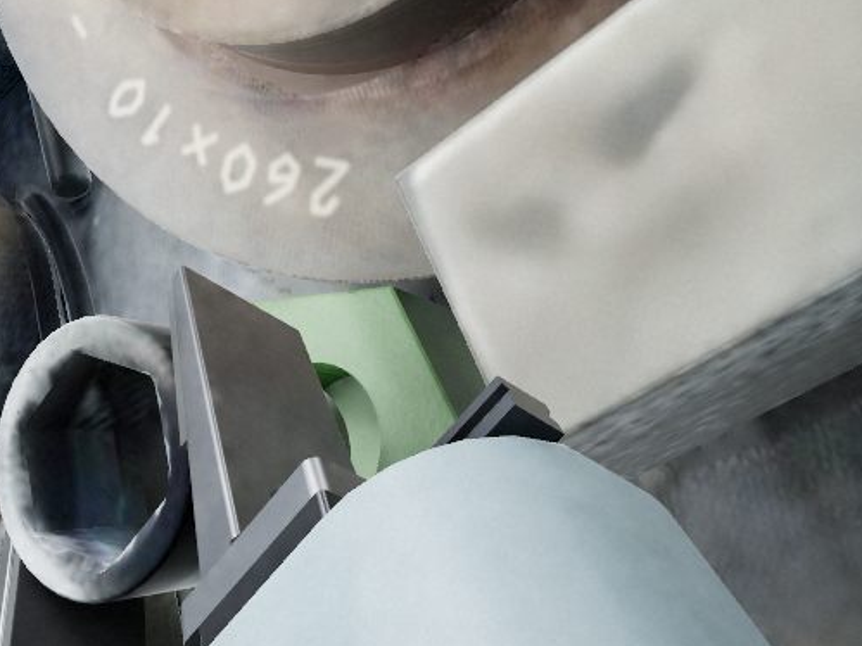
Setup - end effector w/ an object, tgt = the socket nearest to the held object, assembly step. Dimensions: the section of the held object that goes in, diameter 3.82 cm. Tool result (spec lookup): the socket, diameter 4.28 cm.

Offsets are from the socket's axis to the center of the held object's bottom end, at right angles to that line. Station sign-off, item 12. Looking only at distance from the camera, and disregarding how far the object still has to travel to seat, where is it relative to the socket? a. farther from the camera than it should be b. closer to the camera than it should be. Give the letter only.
b
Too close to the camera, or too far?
Too close.
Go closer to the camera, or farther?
Farther.
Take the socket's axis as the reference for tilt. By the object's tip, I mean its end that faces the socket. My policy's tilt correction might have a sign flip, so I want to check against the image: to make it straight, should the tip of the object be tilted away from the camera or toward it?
The tip should be tilted toward the camera.
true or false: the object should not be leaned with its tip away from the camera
true
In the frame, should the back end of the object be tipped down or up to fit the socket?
up
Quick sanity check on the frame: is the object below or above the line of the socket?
Below
